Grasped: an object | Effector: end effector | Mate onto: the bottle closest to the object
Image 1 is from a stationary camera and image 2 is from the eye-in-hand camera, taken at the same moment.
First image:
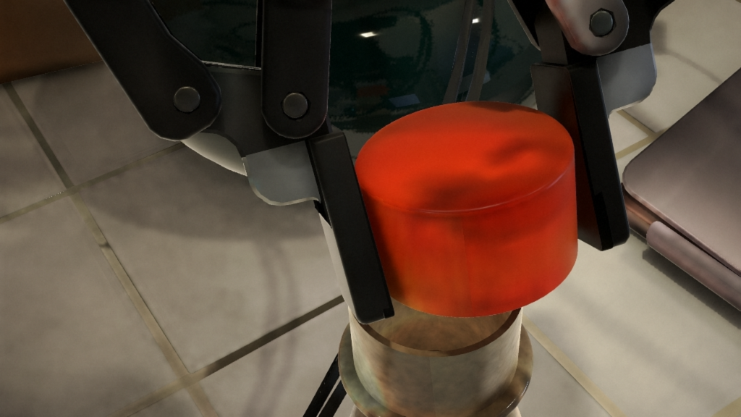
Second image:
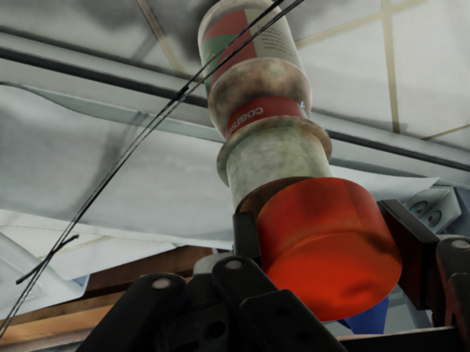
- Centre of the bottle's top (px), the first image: [434, 285]
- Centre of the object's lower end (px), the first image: [473, 251]
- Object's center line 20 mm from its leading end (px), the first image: [464, 170]
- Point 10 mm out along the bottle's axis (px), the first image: [434, 253]
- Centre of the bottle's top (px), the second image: [287, 210]
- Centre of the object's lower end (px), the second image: [316, 225]
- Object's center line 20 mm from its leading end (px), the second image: [329, 269]
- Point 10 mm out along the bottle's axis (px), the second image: [293, 234]
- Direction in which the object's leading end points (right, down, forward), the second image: [-0.08, -0.62, 0.78]
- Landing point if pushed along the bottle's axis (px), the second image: [311, 207]
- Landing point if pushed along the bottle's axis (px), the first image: [472, 275]
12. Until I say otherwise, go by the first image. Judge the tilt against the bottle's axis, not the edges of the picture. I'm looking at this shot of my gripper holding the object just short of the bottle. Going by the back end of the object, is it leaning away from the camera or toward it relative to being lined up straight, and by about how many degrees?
Away from the camera, 11°
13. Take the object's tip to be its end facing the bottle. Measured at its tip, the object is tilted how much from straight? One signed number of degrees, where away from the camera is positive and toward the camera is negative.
-11°
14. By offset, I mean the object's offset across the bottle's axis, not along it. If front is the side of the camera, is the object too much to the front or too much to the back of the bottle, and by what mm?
Too much to the back, 3.0 mm.
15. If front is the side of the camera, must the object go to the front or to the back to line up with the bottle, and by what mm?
To the front, 3.0 mm.
